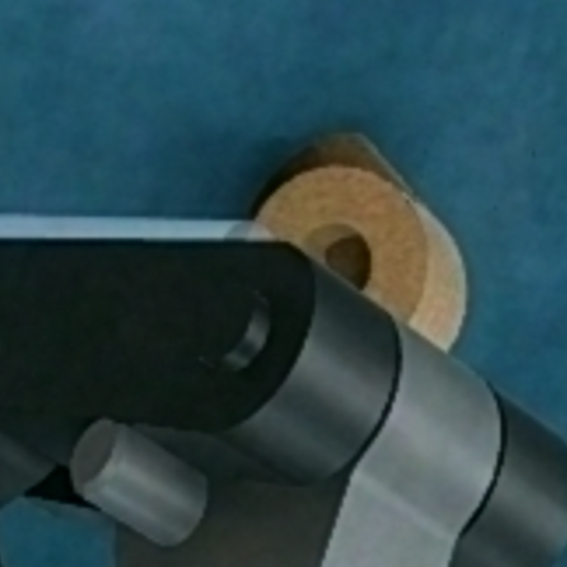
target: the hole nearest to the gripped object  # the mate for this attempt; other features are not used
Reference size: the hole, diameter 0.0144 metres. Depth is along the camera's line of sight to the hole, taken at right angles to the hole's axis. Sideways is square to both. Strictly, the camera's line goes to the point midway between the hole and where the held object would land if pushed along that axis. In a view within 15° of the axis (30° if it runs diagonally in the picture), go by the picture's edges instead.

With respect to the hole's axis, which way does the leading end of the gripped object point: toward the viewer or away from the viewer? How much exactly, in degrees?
Can't tell exactly from this view: somewhere between 4° toward and 35° away. I'd look again from closer, or from another side.
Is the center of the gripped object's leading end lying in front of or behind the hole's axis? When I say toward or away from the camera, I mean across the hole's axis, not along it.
Behind
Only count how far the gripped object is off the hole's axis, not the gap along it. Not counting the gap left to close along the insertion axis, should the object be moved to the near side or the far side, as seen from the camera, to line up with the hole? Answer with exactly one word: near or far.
near
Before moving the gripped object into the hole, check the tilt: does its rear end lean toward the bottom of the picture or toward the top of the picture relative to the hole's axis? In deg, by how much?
Hard to tell from this view: somewhere between 16° up and 22° down. I'd look again from closer, or from another side.
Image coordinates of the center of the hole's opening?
[333, 263]
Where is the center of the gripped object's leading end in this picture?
[248, 252]
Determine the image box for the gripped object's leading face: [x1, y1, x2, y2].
[220, 221, 276, 284]
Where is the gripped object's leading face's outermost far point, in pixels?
[223, 237]
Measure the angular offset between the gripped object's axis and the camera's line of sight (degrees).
20°
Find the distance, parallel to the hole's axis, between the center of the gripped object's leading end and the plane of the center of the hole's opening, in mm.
5.7 mm
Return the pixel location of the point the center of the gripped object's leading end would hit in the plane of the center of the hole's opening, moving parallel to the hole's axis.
[258, 258]
